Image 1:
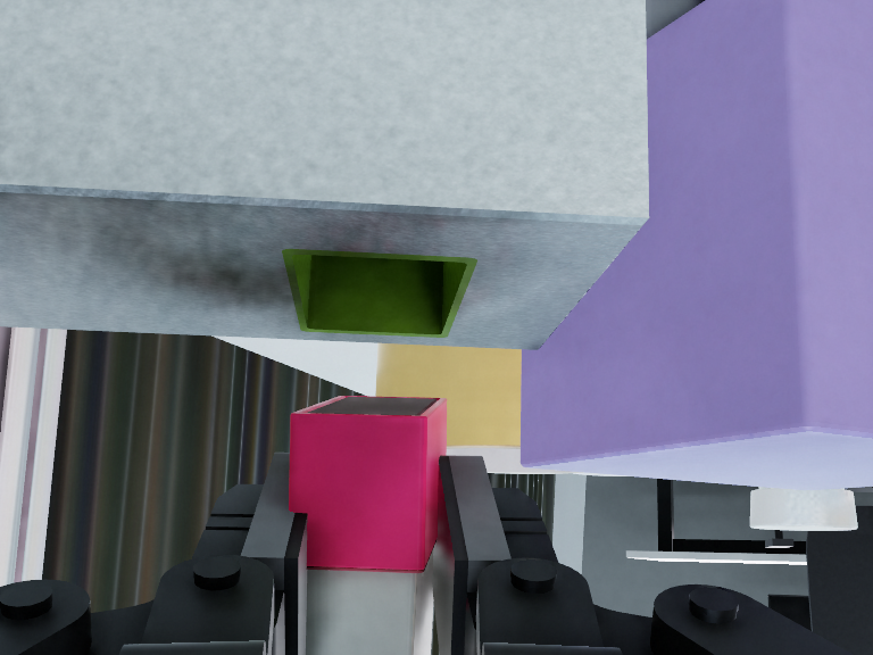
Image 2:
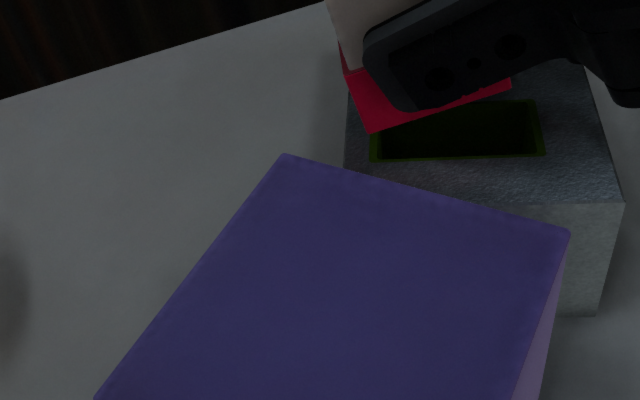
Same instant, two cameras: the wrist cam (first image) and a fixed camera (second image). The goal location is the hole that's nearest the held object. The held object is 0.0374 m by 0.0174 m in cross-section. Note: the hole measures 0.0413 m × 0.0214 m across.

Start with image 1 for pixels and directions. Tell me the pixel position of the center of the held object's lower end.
(377, 404)

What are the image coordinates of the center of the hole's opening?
(377, 300)

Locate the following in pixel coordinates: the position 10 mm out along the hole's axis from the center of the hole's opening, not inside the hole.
(374, 370)

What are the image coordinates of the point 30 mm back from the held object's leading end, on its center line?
(374, 615)

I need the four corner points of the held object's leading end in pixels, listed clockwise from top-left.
(288, 413), (339, 395), (447, 397), (427, 416)

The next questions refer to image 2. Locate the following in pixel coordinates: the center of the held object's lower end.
(432, 91)

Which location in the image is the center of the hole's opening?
(453, 130)

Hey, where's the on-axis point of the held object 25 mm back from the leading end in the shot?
(407, 11)

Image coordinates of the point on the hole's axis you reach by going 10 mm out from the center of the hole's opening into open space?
(454, 100)

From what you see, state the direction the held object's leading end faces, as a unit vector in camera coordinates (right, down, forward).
[0.34, 0.65, 0.68]

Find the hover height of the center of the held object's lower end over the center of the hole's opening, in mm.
13.9 mm

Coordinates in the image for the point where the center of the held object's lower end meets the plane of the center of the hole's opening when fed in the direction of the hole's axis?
(432, 132)

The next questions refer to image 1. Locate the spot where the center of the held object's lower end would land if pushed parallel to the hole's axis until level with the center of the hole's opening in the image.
(381, 310)

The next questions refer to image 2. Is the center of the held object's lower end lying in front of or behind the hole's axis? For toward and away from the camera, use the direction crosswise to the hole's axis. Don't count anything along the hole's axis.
in front

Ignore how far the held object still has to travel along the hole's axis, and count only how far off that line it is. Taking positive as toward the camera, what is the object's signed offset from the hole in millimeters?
+1.0 mm

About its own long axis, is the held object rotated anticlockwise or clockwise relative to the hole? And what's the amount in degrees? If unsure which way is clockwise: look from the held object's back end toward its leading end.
anticlockwise, 8 deg

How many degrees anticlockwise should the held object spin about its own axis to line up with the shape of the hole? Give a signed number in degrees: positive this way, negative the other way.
-8

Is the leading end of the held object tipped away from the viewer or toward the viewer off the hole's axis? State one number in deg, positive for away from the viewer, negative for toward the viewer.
2

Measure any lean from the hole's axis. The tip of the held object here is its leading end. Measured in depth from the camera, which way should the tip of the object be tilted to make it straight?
Toward the camera

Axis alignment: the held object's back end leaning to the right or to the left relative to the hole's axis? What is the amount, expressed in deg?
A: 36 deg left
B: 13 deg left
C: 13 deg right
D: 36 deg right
B

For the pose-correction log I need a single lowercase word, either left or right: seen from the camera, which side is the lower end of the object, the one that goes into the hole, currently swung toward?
right

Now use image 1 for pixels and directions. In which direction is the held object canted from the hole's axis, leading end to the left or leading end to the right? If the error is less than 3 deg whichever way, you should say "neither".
neither

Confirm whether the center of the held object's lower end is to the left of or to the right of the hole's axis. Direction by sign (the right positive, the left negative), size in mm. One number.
0.7

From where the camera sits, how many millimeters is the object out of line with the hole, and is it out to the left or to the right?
0.7 mm, to the right
